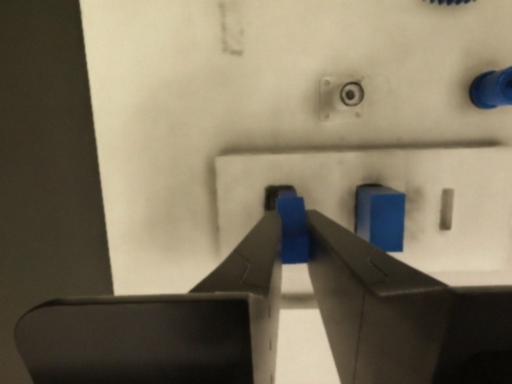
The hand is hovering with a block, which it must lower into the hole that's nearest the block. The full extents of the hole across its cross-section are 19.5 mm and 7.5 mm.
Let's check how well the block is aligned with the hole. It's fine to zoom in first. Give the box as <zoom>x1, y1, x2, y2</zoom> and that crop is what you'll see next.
<zoom>190, 140, 330, 280</zoom>
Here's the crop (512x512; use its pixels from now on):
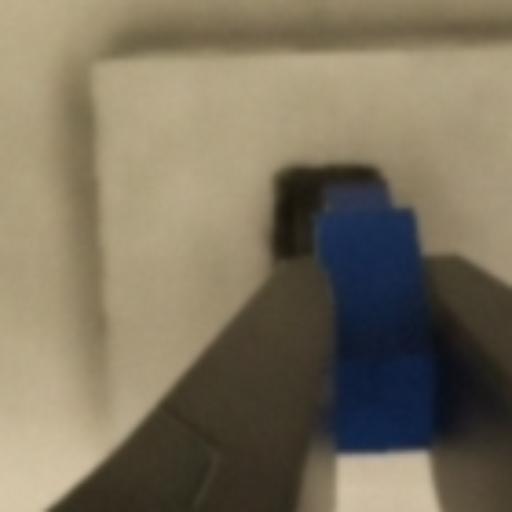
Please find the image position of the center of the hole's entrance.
(329, 274)
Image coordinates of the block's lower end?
(357, 261)
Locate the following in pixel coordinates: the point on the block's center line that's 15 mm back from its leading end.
(370, 335)
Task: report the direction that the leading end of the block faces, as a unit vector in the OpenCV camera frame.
[0.01, -0.41, 0.91]
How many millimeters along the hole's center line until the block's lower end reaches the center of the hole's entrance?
Unclear when looking along the axis: probably 0 to 9 mm. A look from the side would settle it.
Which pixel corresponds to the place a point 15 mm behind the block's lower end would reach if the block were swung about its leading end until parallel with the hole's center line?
(369, 299)
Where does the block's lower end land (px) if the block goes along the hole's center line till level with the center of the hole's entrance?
(354, 251)
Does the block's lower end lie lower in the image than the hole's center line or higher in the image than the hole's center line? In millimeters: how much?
2.7 mm higher
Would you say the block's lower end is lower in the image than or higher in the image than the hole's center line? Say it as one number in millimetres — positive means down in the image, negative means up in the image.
-2.7
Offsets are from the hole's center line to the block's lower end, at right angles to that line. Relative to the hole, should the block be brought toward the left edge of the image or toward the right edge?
It should be brought toward the left edge.
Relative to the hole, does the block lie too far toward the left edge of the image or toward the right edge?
It lies too far toward the right edge.
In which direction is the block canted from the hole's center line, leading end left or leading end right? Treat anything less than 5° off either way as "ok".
ok
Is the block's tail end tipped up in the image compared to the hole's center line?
no
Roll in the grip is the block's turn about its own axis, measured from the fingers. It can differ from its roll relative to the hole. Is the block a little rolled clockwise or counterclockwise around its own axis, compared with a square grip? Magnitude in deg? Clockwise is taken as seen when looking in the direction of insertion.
1° counterclockwise
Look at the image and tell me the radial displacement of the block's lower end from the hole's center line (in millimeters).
3.8
